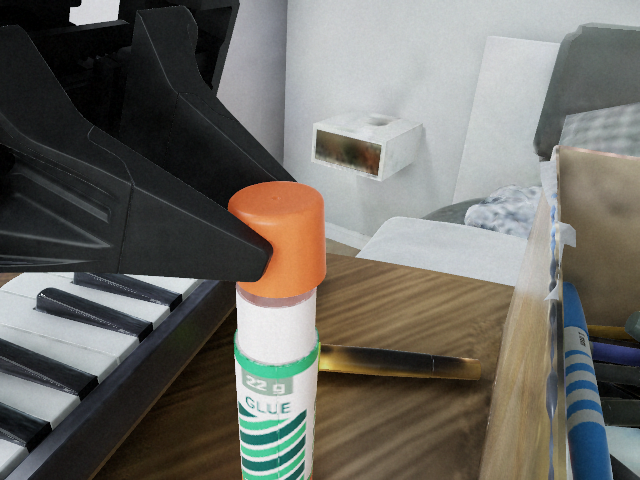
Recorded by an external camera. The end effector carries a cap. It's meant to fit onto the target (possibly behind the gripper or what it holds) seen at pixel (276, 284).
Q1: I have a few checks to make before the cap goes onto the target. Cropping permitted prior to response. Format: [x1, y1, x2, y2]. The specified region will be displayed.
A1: [220, 180, 390, 350]
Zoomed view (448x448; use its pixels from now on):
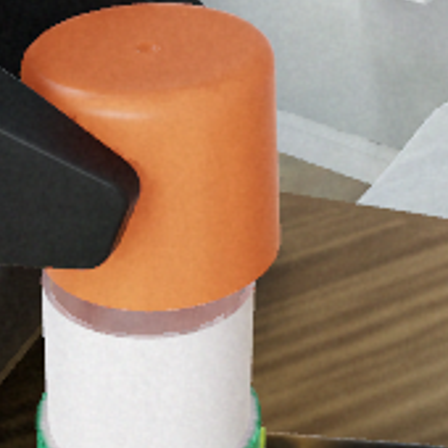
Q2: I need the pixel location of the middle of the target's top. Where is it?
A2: (148, 274)
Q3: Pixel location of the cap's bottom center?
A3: (161, 243)
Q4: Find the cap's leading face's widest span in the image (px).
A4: 239 px
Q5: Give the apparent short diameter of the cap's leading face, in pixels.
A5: 127 px
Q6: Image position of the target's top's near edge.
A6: (148, 339)
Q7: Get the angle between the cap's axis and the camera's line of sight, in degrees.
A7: 57.8°
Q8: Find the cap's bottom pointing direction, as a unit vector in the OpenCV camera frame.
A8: [0.02, 0.88, 0.48]
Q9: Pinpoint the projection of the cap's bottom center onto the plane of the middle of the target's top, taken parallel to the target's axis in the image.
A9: (161, 263)
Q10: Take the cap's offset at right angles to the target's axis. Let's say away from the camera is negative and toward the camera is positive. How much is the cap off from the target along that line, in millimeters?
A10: -2 mm
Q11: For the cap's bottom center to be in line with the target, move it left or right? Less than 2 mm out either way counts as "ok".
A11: ok
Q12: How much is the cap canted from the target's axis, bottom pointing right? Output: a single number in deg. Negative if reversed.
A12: 3.3
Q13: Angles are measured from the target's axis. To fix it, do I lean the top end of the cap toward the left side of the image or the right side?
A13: Right side
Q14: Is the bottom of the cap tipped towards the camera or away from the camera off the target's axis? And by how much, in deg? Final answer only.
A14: Towards, 1.0°
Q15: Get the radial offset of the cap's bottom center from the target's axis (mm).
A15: 2 mm
